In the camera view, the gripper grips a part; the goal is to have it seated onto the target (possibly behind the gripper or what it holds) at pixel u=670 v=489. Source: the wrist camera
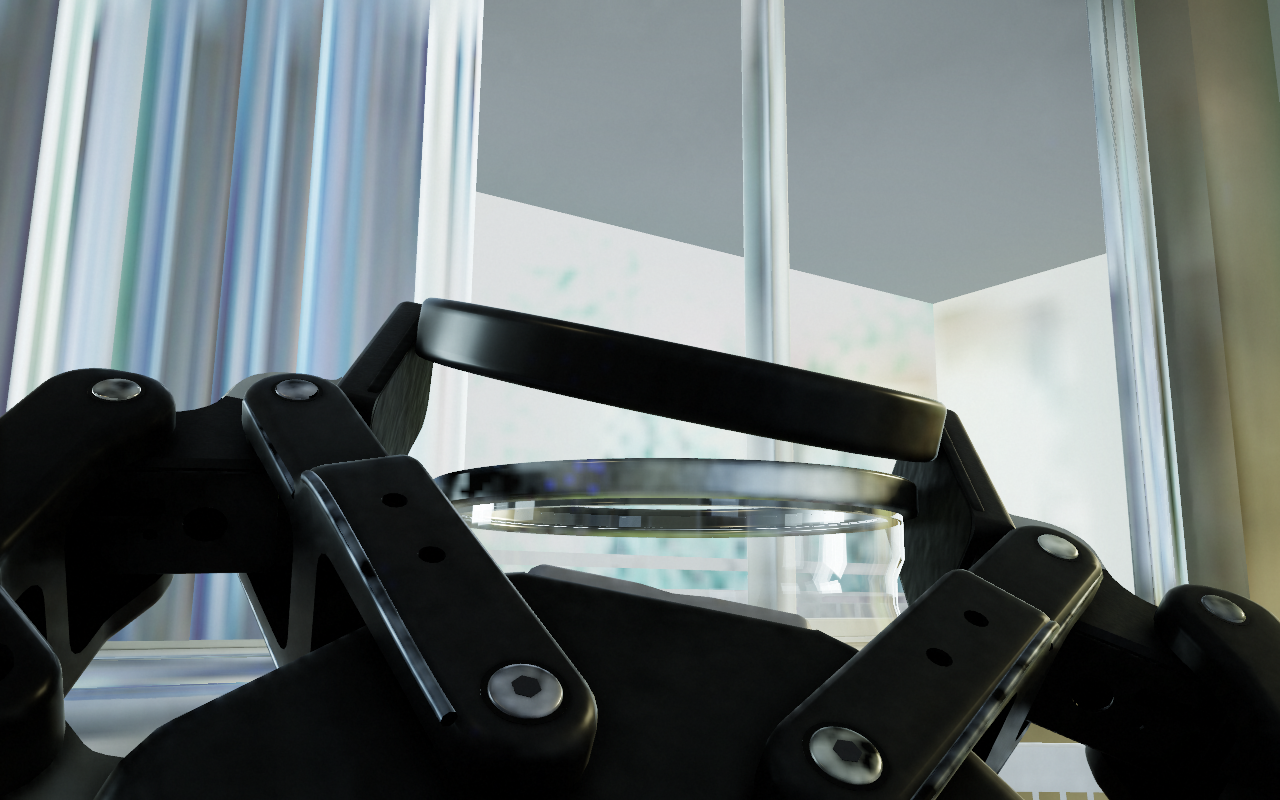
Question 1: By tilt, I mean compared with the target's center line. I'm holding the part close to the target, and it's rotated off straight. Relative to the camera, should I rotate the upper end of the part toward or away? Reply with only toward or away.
away
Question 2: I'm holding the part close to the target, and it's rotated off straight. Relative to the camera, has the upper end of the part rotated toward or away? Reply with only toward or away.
toward
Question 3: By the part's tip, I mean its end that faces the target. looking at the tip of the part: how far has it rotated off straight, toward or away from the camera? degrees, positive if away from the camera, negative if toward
+13°
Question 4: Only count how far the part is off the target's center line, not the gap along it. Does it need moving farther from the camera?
Yes.
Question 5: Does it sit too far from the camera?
No.
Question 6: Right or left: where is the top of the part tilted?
right
